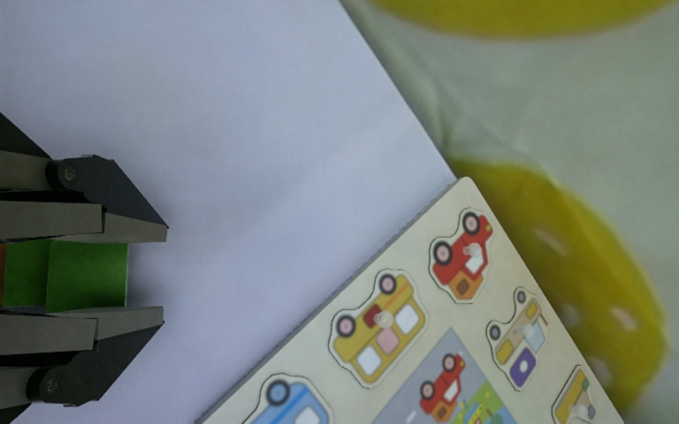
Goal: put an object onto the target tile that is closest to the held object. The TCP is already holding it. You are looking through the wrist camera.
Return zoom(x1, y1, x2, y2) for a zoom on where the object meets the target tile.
zoom(0, 110, 290, 400)
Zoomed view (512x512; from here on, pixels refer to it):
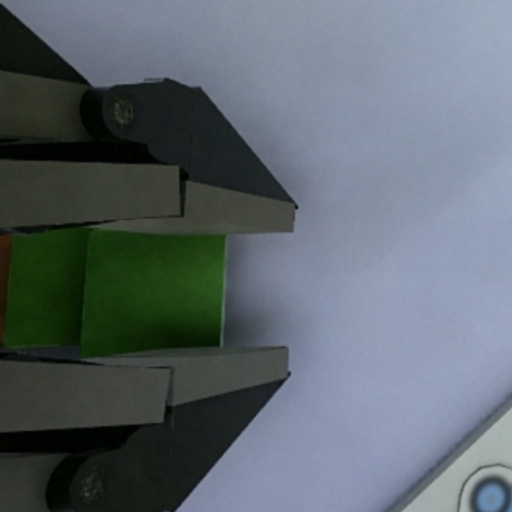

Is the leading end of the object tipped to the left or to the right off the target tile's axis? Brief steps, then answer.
Leading end at [159, 291]
10 mm back along its center line: [143, 291]
If it were straight, that would be at [157, 291]
The difference has a component of 13.9 px to the left
At about 5.85 px/mm, that's 13.9 / 5.85 = 2.4 mm
Its rear end leans asin(2.4 / 10) = 14° that way, so its leading end points to the right
Answer: right

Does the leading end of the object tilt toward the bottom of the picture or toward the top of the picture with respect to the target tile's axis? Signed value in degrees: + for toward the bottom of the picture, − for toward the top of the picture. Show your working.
Leading end at [159, 291]
10 mm back along its center line: [143, 291]
If it were straight, that would be at [157, 291]
The difference has a component of 0.9 px toward the bottom of the picture
At about 5.12 px/mm, that's 0.9 / 5.12 = 0.2 mm
Its rear end leans asin(0.2 / 10) = 1° that way, so its leading end points toward the top of the picture
Answer: -1
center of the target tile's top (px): [82, 284]
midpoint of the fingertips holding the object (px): [227, 290]
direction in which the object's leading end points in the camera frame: [-0.25, 0.14, 0.96]
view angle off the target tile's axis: 6°

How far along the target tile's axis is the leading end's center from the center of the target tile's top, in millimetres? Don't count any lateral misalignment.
Unclear when looking along the axis: roughly 0 to 21 mm. A look from the side would settle it.
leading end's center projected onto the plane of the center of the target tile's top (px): [161, 292]
